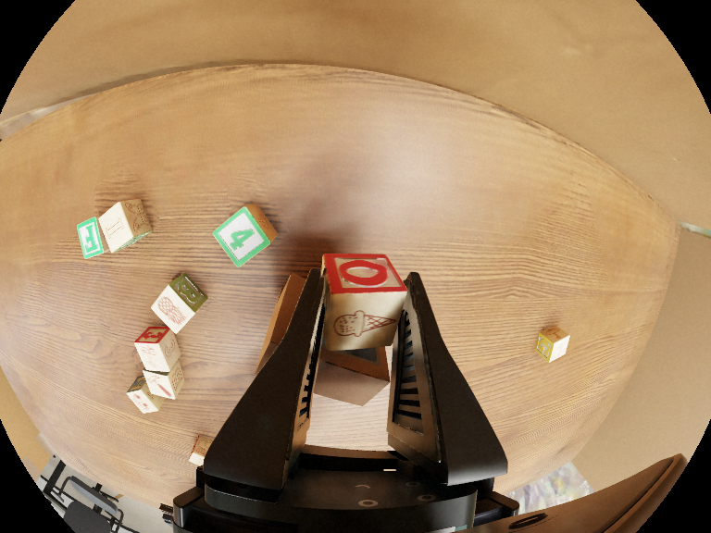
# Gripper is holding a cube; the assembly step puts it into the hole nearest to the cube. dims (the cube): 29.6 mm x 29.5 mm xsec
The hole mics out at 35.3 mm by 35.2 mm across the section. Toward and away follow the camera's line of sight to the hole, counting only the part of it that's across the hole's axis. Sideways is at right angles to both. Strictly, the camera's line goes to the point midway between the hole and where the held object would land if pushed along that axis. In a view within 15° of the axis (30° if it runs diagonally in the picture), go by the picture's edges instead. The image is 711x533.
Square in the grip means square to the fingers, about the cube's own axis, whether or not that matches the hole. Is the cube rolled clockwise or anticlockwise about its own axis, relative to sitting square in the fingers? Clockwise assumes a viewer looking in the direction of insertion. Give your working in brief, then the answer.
Across its leading end, its midline runs from (322, 327) to (383, 323)
Square in the fingers, that would run from (322, 322) to (385, 328)
So it's rolled about 12° anticlockwise
Final answer: anticlockwise

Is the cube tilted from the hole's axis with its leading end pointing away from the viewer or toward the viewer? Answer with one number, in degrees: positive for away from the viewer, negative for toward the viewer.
10

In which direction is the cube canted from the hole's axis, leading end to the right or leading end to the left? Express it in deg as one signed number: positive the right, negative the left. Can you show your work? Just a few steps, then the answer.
Leading end at (353, 325)
30 mm back along its center line: (362, 271)
If it were straight, that would be at (389, 278)
The difference has a component of 25.5 px to the left
At about 2.46 px/mm, that's 25.5 / 2.46 = 10.4 mm
Its back end leans asin(10.4 / 30) = 20° that way, so its leading end points to the right
Final answer: 20

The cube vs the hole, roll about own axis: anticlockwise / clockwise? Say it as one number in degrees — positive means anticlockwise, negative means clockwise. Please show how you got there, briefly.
Across its leading end, its midline runs from (322, 327) to (383, 323)
Matched to the hole, that would run from (322, 323) to (385, 327)
So it's rolled about 10° anticlockwise
Final answer: 10

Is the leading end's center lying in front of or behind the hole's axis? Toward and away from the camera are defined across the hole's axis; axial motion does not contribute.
in front

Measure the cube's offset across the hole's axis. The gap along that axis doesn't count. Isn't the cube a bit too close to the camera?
Yes

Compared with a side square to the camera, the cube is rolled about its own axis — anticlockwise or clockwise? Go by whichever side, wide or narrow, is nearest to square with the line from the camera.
anticlockwise

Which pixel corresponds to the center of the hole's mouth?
(347, 328)

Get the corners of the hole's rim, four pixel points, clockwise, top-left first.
(320, 297), (372, 318), (377, 362), (314, 341)

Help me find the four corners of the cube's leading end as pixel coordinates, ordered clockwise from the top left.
(319, 306), (375, 304), (393, 346), (326, 351)

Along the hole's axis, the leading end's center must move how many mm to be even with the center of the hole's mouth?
15.5 mm

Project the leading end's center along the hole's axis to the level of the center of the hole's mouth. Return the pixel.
(338, 345)

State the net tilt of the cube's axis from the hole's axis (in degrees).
22°
